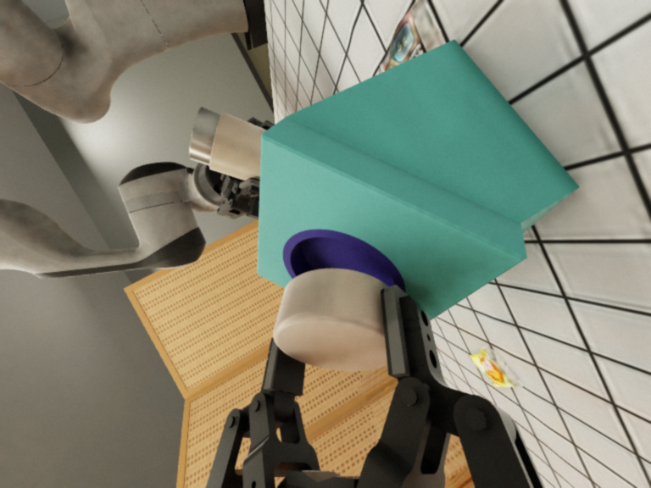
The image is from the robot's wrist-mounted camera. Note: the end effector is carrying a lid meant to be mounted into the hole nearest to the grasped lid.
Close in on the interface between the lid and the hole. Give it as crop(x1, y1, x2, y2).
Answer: crop(250, 160, 490, 400)
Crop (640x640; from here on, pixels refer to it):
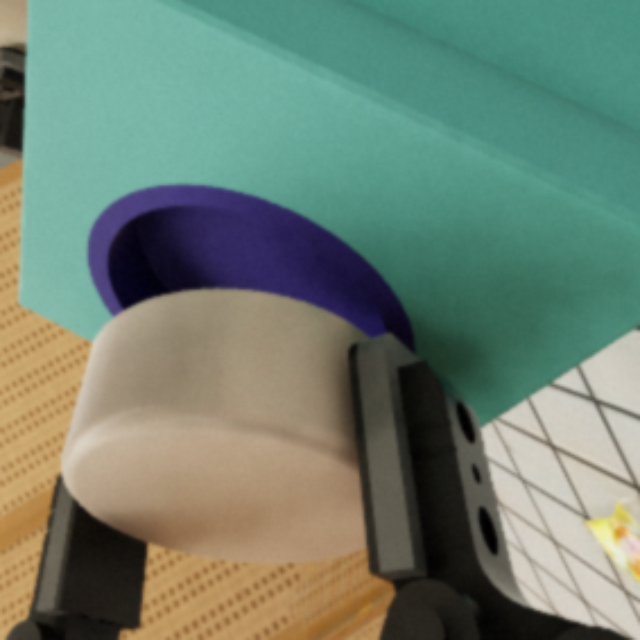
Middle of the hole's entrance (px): [238, 316]
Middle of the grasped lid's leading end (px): [238, 382]
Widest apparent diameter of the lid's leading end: 304 px
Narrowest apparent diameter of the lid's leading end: 162 px
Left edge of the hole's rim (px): [107, 256]
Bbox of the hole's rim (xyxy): [107, 206, 388, 404]
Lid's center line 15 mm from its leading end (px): [232, 449]
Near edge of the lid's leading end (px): [277, 292]
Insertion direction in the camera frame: [0.39, -0.67, 0.63]
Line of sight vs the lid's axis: 59°
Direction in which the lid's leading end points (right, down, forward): [0.12, -0.71, 0.69]
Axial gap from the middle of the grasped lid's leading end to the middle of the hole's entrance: 15.2 mm
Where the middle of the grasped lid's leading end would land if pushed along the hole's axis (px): [262, 327]
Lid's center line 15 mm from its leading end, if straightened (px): [212, 444]
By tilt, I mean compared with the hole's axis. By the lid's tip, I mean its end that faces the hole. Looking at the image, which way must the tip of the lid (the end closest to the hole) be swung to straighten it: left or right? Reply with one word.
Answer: right
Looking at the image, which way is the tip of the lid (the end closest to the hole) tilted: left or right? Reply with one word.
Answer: left
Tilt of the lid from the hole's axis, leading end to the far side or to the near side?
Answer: Far side
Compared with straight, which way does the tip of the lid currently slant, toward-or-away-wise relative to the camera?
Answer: Away from the camera
